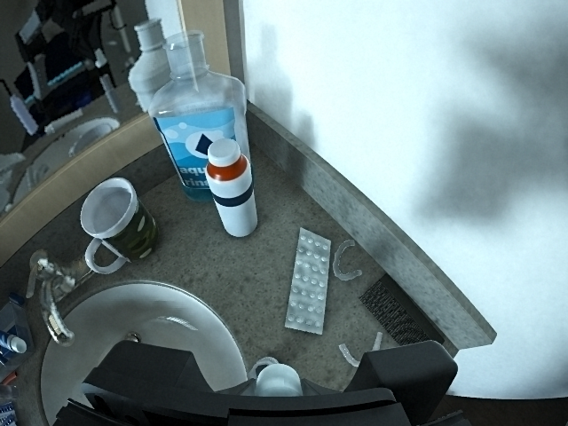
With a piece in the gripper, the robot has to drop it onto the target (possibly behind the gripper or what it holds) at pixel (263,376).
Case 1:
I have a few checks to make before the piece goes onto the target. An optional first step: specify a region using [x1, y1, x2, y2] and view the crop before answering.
[230, 320, 330, 420]
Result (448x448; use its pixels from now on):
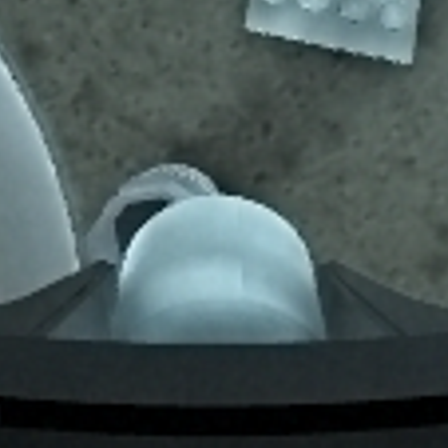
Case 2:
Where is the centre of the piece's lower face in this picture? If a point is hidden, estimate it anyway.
[217, 274]
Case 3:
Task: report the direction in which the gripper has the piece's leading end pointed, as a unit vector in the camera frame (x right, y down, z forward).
[-0.02, 0.29, 0.96]
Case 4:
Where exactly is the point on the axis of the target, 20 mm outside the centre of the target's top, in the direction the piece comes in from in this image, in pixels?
[143, 262]
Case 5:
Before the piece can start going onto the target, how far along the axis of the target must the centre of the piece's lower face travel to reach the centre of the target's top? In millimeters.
Unclear when looking along the axis: about 24 to 48 mm. A side view would help.
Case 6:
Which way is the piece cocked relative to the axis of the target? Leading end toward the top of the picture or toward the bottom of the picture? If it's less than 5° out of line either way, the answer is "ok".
up
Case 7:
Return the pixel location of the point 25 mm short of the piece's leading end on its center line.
[217, 335]
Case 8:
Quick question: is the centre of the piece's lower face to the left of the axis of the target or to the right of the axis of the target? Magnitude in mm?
right, 12.5 mm
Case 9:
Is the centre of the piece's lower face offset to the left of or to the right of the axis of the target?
right
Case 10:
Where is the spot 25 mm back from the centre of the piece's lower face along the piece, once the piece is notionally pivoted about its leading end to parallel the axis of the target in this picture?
[217, 295]
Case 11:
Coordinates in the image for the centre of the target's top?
[150, 251]
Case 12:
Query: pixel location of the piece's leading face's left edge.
[125, 272]
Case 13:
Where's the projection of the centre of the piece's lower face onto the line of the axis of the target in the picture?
[139, 270]
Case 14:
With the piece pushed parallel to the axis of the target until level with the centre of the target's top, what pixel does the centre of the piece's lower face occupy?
[217, 254]
